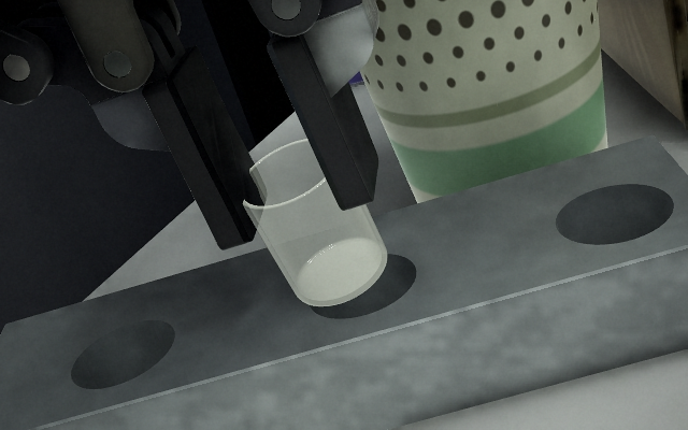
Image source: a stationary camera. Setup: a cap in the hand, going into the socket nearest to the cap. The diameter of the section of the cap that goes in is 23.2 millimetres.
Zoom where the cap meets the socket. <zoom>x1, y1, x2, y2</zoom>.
<zoom>210, 130, 510, 430</zoom>
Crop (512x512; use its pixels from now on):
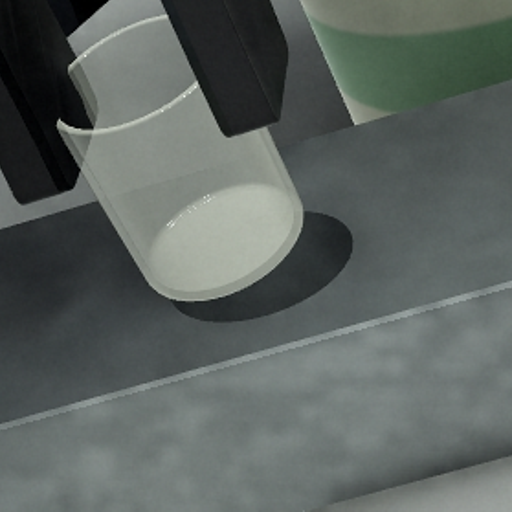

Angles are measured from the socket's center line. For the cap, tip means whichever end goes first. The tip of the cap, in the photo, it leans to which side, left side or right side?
right

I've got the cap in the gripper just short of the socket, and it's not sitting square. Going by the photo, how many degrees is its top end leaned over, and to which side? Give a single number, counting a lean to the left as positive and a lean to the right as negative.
7°
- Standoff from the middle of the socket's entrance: 2.0 mm

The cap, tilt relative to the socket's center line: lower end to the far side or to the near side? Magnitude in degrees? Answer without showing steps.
Far side, 7°

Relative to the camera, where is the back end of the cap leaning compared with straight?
Toward the camera
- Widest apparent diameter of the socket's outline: 192 px
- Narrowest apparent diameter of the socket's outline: 96 px
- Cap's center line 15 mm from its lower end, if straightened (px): [190, 146]
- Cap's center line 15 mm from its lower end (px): [179, 157]
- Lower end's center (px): [225, 243]

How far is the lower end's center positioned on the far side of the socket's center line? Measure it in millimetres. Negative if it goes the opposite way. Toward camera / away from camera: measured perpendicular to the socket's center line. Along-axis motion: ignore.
4.7

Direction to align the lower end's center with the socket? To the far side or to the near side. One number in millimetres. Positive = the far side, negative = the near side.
-4.7
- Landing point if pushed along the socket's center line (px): [229, 255]
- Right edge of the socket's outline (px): [350, 232]
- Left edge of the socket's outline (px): [169, 296]
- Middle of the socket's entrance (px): [260, 264]
